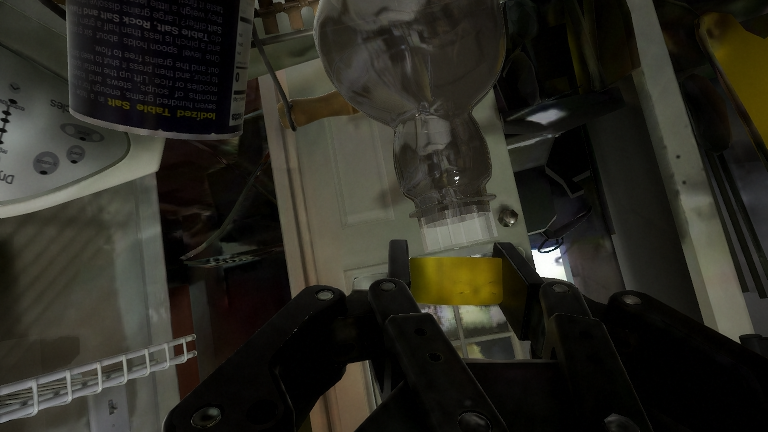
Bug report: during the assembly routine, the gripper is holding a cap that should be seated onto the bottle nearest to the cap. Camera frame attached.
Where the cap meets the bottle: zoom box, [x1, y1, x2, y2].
[360, 200, 510, 350]
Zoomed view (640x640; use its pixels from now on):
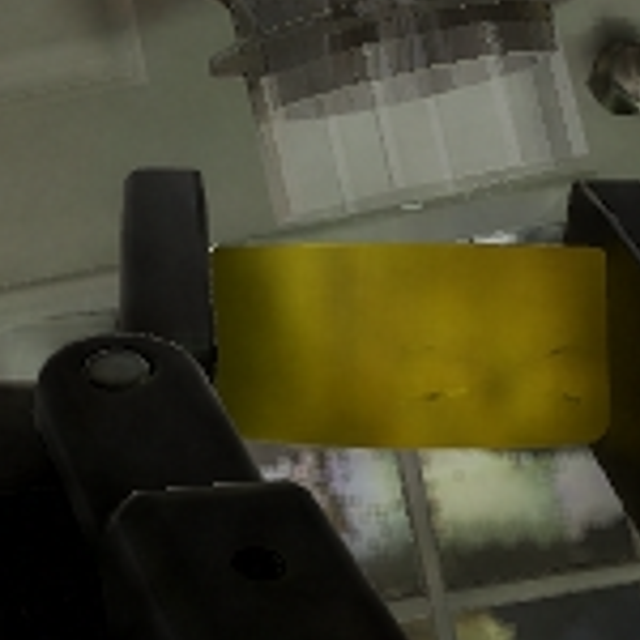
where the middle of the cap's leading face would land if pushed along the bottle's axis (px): [393, 196]
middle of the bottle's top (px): [428, 192]
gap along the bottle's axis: 4.8 mm

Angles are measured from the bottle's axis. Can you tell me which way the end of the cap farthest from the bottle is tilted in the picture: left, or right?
Left
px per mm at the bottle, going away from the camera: 0.6
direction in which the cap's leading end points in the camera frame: [0.01, -0.99, 0.13]
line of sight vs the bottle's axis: 87°
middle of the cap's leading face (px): [404, 249]
